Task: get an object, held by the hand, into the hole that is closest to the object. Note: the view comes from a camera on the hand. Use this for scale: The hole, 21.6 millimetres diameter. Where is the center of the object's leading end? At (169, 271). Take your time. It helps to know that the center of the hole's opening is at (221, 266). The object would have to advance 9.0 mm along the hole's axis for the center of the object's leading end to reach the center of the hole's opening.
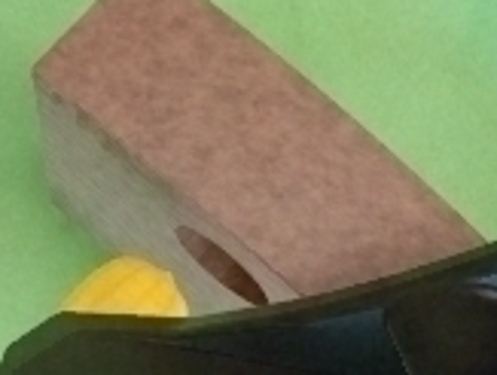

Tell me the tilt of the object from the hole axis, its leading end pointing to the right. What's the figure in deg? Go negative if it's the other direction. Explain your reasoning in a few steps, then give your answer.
Leading end at (169, 271)
10 mm back along its center line: (126, 316)
If it were straight, that would be at (129, 318)
The difference has a component of 3.3 px to the left
At about 6.27 px/mm, that's 3.3 / 6.27 = 0.5 mm
Its rear end leans asin(0.5 / 10) = 3° that way, so its leading end points to the right
Answer: 3
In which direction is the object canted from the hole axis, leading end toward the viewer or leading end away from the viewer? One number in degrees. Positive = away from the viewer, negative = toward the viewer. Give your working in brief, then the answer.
If it were straight, the object would be seen about 79° from end-on
It's seen about 83° from end-on
Its rear end leans 83 - 79 = 4° away from the viewer, so its leading end points toward the viewer
Answer: -4
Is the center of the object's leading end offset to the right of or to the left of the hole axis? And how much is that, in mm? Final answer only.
Left, 6.0 mm
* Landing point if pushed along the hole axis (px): (204, 230)
